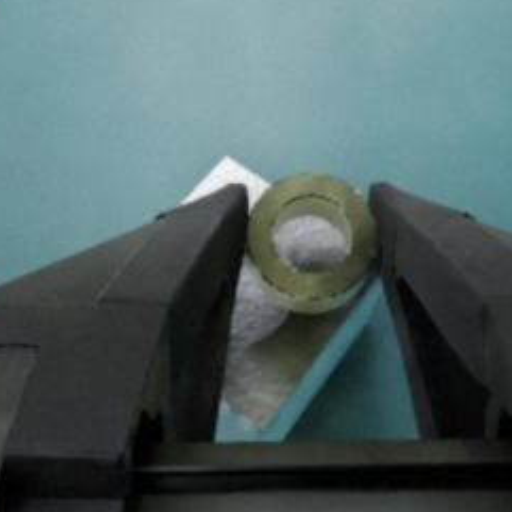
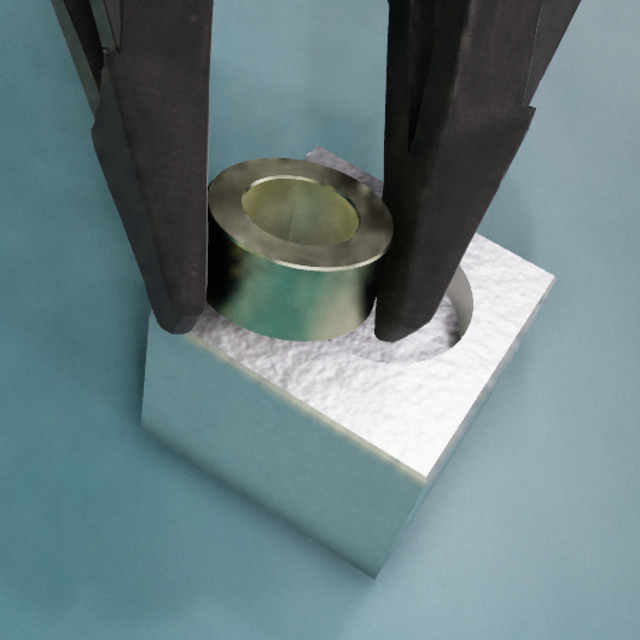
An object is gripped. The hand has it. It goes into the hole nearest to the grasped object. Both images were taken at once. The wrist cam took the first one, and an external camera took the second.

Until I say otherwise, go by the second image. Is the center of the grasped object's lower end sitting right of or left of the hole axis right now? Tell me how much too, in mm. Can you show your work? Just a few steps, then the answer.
Lower end at [284, 281], hole at [383, 287]
Gap along the axis ≈ 5.7 mm
Pushed straight in, it lands at [278, 308]
Its miss has a component of 94.4 px left
Scale that way ≈ 6.97 px/mm
Offset = 94.4 / 6.97 = 13.5 mm
Final answer: 13.5 mm left
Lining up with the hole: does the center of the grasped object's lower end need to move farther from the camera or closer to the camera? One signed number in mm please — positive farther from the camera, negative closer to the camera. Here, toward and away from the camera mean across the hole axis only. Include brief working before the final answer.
The second image: lower end at [284, 281], hole at [383, 287]
The first image: lower end at [308, 252], hole at [229, 283]
Let g be the gap along the axis, d the offset away from the second image's camera, and s the offset to the right in the second image
s ≈ -13.5 mm
In the second image it looks -3.7 mm out along the axis: 0.67 g + 0.74 d + 0.05 s = -3.7
In the first image it looks 6.7 mm out along the axis: 0.44 g - 0.85 d + 0.28 s = 6.7
Solving: g = 5.8 mm, d = -9.3 mm
Final answer: 9.3
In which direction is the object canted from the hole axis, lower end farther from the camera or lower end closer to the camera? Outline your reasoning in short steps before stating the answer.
Lower end at [284, 281]
10 mm back along its center line: [298, 221]
If it were straight, that would be at [296, 232]
The difference has a component of 11.6 px farther from the camera
At about 5.57 px/mm, that's 11.6 / 5.57 = 2.1 mm
Its top leans asin(2.1 / 10) = 12° that way, so its lower end points closer to the camera
Final answer: Closer
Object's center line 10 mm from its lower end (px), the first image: [311, 237]
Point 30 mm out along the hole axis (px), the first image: [232, 206]
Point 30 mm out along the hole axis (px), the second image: [438, 132]
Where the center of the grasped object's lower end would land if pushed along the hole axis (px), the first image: [306, 265]
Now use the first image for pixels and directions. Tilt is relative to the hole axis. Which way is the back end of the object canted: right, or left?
It's canted left.
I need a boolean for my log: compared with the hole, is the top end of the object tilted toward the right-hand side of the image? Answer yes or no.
no
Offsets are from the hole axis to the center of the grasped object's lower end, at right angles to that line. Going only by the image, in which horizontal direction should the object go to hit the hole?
Leftward
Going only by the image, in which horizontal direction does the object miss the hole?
Rightward
